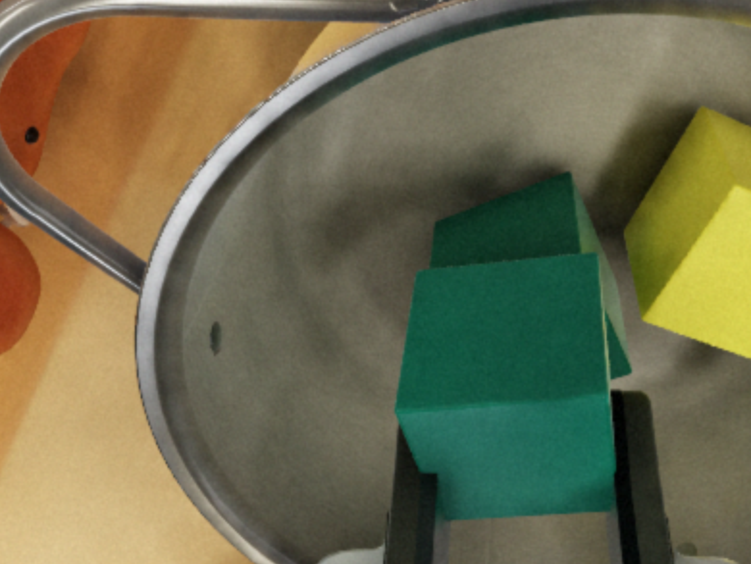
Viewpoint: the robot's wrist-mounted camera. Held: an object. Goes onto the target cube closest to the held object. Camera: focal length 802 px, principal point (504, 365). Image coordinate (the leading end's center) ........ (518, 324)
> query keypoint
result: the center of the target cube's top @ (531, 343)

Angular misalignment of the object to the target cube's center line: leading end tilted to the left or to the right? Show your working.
Leading end at (518, 324)
20 mm back along its center line: (516, 416)
If it were straight, that would be at (520, 406)
The difference has a component of 4.7 px to the left
At about 6.5 px/mm, that's 4.7 / 6.5 = 0.7 mm
Its back end leans asin(0.7 / 20) = 2° that way, so its leading end points to the right
Answer: right
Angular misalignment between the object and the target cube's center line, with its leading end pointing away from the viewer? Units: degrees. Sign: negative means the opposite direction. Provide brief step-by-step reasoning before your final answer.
If it were straight, the object would be seen about 39° from end-on
It's seen about 45° from end-on
Its back end leans 45 - 39 = 6° away from the viewer, so its leading end points toward the viewer
Answer: -6
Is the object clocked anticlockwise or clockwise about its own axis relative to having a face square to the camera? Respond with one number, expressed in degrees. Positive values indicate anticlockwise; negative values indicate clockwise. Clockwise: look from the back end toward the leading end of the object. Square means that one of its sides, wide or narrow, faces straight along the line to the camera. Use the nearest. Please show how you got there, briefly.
Across its leading end, its midline runs from (435, 331) to (604, 316)
Square to the camera, that would run from (433, 322) to (604, 326)
So it's rolled about 10° anticlockwise
Answer: 10
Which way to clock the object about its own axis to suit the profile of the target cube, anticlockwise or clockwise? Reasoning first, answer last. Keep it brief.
Across its leading end, its midline runs from (435, 331) to (604, 316)
Matched to the target cube, that would run from (442, 345) to (600, 301)
So it's rolled about 14° clockwise
Answer: anticlockwise
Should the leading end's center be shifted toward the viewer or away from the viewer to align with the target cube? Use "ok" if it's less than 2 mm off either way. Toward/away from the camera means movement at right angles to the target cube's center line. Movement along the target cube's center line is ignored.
away
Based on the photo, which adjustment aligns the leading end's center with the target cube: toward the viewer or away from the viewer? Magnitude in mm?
7.3 mm away
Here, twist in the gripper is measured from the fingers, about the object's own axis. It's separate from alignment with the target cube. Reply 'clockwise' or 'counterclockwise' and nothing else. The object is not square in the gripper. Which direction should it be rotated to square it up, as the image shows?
clockwise
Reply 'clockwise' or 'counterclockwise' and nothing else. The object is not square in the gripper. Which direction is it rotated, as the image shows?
counterclockwise
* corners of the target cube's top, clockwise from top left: (421, 310), (581, 254), (634, 375), (489, 418)
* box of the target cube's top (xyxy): [421, 254, 634, 418]
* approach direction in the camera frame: [0.00, -0.67, 0.74]
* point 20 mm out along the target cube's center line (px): (534, 423)
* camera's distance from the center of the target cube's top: 14.5 cm
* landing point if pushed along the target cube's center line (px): (518, 312)
